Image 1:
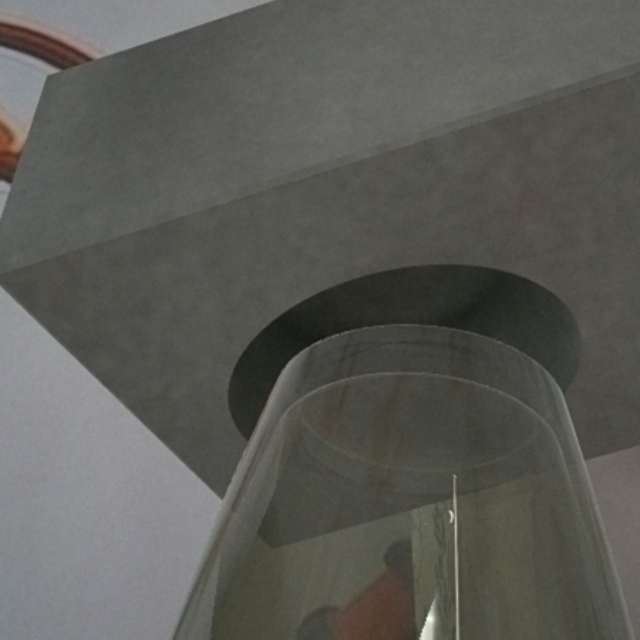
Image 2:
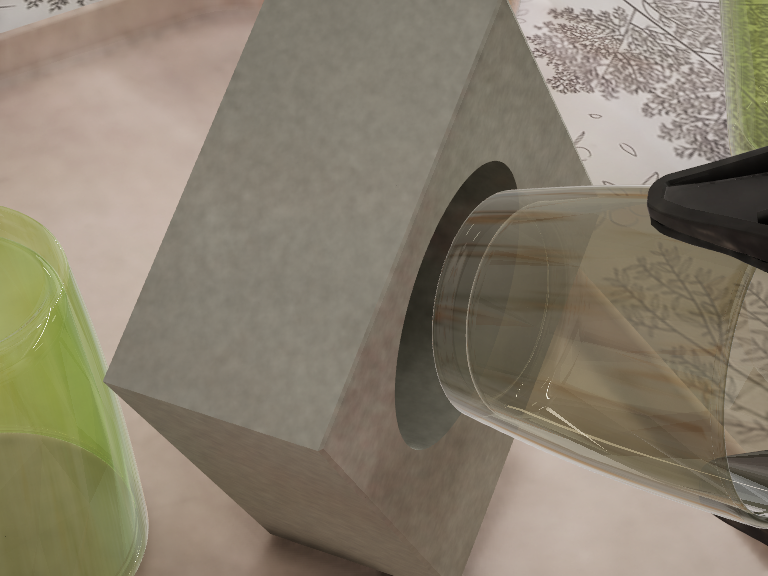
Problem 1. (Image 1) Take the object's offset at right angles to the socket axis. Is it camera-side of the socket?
Yes.
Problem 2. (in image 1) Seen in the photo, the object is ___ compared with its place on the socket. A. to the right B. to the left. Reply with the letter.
A
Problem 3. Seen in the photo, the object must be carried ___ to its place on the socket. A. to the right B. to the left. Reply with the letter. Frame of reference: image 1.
B
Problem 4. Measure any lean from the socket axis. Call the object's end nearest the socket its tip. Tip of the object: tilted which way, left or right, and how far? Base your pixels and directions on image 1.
14° to the right
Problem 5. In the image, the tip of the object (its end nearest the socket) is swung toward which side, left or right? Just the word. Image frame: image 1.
right
